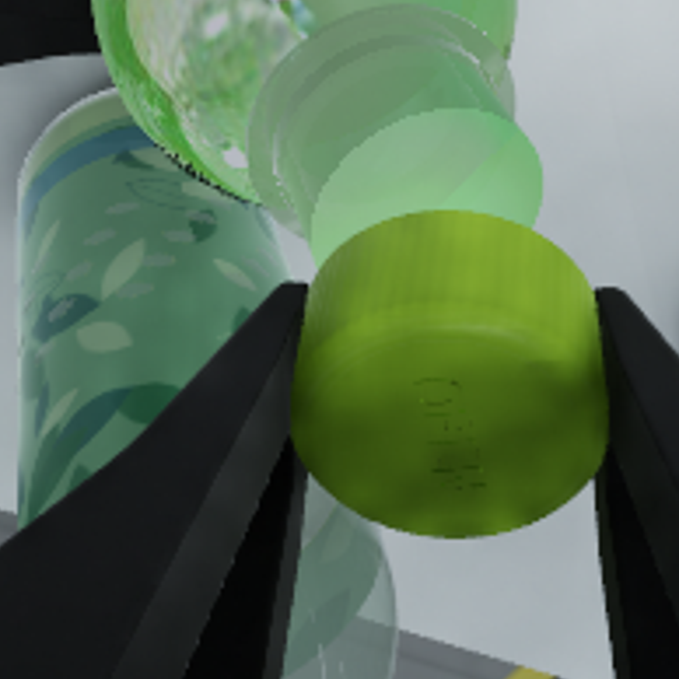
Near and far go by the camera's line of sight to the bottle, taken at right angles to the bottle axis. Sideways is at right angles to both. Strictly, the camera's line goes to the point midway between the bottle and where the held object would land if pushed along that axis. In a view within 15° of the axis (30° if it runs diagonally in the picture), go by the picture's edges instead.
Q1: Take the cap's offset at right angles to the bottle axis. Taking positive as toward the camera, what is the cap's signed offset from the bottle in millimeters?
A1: -9.2 mm
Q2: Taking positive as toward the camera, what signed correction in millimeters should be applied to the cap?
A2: +9.2 mm
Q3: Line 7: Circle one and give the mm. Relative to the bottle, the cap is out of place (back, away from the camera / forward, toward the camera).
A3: Back, away from the camera, 9.2 mm
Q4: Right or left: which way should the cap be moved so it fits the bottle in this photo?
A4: right
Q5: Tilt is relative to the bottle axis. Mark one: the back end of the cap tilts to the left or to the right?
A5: left
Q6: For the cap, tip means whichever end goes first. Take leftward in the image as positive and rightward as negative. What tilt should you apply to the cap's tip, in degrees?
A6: 21°
